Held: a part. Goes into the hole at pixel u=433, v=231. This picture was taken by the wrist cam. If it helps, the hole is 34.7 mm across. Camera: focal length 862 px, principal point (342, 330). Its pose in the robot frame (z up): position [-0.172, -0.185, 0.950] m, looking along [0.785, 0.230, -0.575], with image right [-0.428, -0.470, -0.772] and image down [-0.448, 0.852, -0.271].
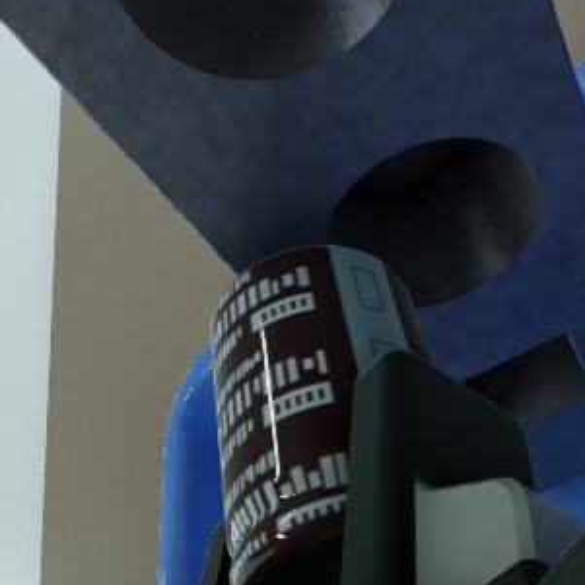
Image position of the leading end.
(311, 320)

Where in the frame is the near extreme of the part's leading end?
(279, 248)

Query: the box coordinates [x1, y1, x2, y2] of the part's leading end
[210, 241, 409, 387]

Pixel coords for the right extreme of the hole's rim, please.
(540, 192)

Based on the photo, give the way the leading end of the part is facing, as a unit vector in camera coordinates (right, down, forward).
[-0.16, -0.70, 0.70]

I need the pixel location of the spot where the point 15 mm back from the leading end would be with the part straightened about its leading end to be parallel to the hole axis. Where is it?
(332, 399)

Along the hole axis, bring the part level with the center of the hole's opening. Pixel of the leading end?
(299, 274)

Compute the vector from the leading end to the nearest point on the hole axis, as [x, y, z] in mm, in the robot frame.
[-6.4, -15.7, -13.9]

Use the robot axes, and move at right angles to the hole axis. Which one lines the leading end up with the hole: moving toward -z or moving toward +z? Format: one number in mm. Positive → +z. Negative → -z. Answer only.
-14

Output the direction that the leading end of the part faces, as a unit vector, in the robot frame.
[0.93, -0.36, -0.09]

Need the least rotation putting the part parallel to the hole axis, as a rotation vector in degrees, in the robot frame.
[-2, -5, -1]

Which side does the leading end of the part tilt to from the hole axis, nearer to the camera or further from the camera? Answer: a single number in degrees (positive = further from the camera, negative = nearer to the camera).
5

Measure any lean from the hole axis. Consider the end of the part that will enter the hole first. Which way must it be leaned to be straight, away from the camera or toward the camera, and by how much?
Toward the camera, 5°

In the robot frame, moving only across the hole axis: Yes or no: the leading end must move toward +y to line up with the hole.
No
